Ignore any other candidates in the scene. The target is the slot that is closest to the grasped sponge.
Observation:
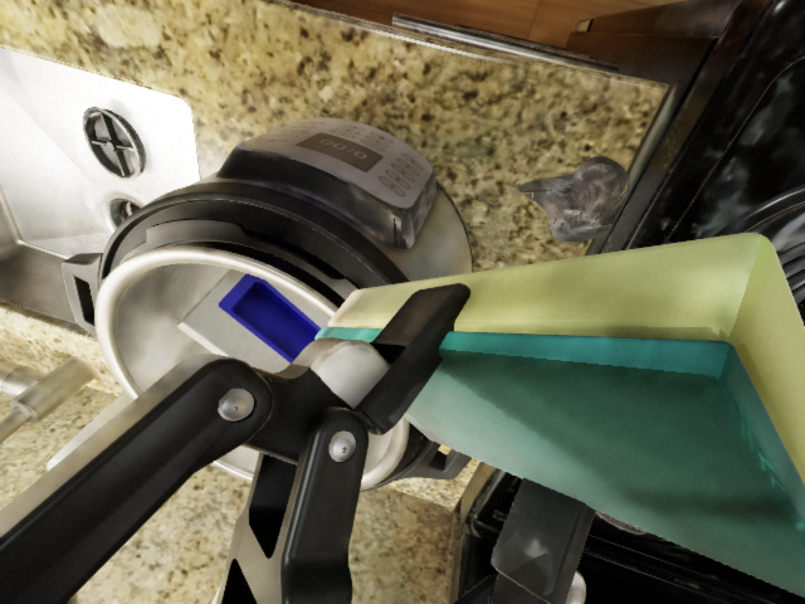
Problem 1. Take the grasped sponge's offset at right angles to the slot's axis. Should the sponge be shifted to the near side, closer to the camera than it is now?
No
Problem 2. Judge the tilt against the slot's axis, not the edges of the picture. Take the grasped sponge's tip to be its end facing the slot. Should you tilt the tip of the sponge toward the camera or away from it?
toward
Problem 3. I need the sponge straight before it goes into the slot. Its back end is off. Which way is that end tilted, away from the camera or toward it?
Toward the camera.
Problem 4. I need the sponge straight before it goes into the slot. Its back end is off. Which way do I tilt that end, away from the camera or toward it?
Away from the camera.
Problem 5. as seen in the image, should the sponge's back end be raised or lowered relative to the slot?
it should be raised.
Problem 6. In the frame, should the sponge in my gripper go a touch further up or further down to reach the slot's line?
up
